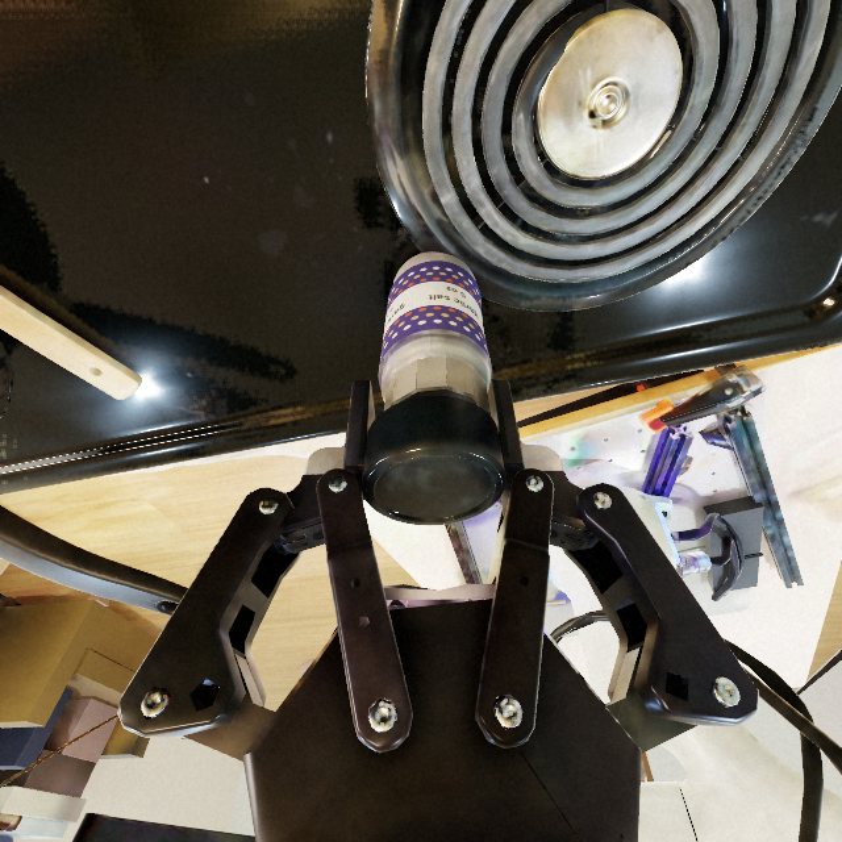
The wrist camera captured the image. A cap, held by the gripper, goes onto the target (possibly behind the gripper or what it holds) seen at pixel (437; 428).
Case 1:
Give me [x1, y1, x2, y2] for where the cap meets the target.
[320, 350, 510, 540]
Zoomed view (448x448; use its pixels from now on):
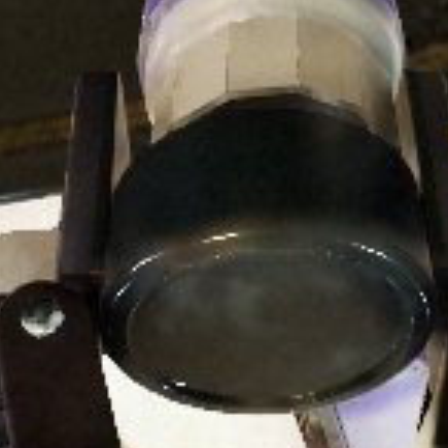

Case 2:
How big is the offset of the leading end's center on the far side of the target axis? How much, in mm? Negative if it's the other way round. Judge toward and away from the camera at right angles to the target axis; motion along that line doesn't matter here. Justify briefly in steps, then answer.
Leading end at [266, 212], target at [276, 186]
Gap along the axis ≈ 7.9 mm
Pushed straight on, it lands at [266, 175]
Its miss has a component of 11.0 px closer to the camera
Scale that way ≈ 4.78 px/mm
Offset = 11.0 / 4.78 = 2.3 mm
Answer: -2.3

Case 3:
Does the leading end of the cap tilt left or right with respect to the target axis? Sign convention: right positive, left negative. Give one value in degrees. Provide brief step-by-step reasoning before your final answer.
Leading end at [266, 212]
20 mm back along its center line: [270, 329]
If it were straight, that would be at [268, 322]
The difference has a component of 2.4 px right
At about 7.58 px/mm, that's 2.4 / 7.58 = 0.3 mm
Its back end leans asin(0.3 / 20) = 1° that way, so its leading end points left
Answer: -1

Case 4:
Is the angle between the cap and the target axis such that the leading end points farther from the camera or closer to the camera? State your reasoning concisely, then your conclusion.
If it were straight, the cap would be seen about 46° from end-on
It's seen about 50° from end-on
Its back end leans 50 - 46 = 4° farther from the camera, so its leading end points closer to the camera
Answer: Closer

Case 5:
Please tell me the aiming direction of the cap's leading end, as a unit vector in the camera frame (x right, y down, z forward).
[-0.01, -0.74, 0.67]

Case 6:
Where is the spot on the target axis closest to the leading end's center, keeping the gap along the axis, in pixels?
[277, 223]
